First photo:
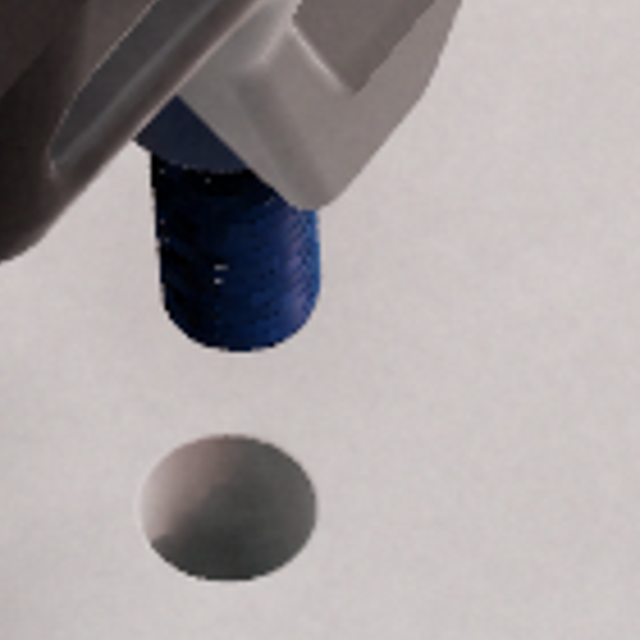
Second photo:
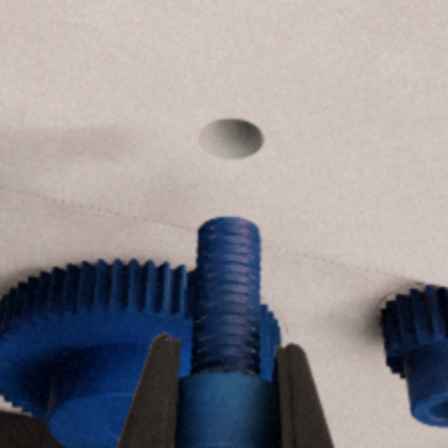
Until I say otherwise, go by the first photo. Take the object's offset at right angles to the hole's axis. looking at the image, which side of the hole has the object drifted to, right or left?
right

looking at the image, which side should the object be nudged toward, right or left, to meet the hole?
left

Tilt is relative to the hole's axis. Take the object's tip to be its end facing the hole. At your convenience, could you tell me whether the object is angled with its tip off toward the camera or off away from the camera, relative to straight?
Away

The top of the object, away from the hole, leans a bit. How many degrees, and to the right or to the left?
3° to the left

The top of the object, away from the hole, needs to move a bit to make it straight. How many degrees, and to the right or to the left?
3° to the right

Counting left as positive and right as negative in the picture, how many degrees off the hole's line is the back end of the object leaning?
3°

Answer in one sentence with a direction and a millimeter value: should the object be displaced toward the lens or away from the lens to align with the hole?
It should be displaced 2 mm toward the lens.
